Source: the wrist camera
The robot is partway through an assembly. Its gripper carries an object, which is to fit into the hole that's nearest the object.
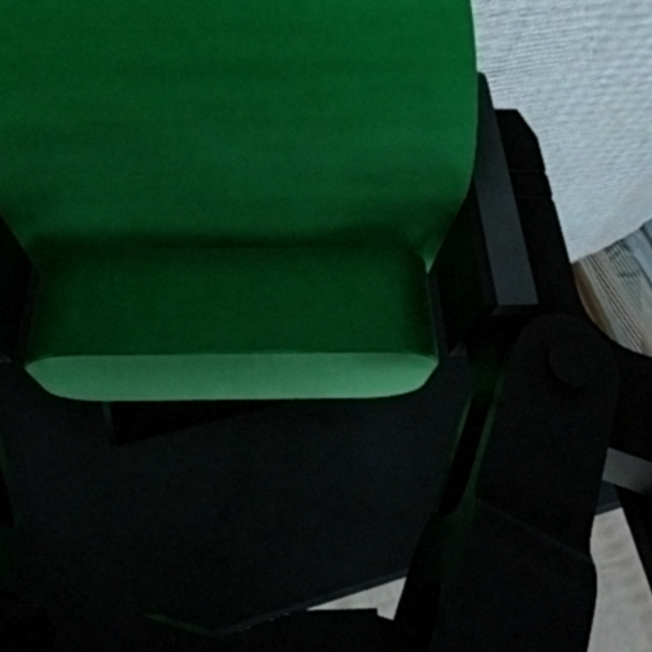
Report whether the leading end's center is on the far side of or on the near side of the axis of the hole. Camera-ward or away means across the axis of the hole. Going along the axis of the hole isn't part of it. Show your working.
Leading end at (240, 247), hole at (239, 273)
Gap along the axis ≈ 21.4 mm
Pushed straight in, it lands at (238, 287)
Its miss has a component of 14.4 px to the near side
Scale that way ≈ 4.56 px/mm
Offset = 14.4 / 4.56 = 3.2 mm
=> Near side
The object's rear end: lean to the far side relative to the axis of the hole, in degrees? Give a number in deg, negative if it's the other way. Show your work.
If it were straight, the object would be seen about 23° from end-on
It's seen about 22° from end-on
Its rear end leans 23 - 22 = 1° to the near side, so its leading end points to the far side
=> -1
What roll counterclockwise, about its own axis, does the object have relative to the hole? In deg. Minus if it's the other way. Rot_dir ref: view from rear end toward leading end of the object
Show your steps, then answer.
Across its leading end, its midline runs from (73, 248) to (404, 246)
Matched to the hole, that would run from (72, 286) to (395, 210)
So it's rolled about 13° clockwise
=> -13
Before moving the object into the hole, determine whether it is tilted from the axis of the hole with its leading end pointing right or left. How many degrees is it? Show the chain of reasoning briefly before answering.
Leading end at (240, 247)
50 mm back along its center line: (231, 103)
If it were straight, that would be at (245, 99)
The difference has a component of 14.0 px left
At about 7.38 px/mm, that's 14.0 / 7.38 = 1.9 mm
Its rear end leans asin(1.9 / 50) = 2° that way, so its leading end points right
=> 2° right
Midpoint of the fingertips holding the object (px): (235, 108)
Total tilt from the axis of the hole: 2°
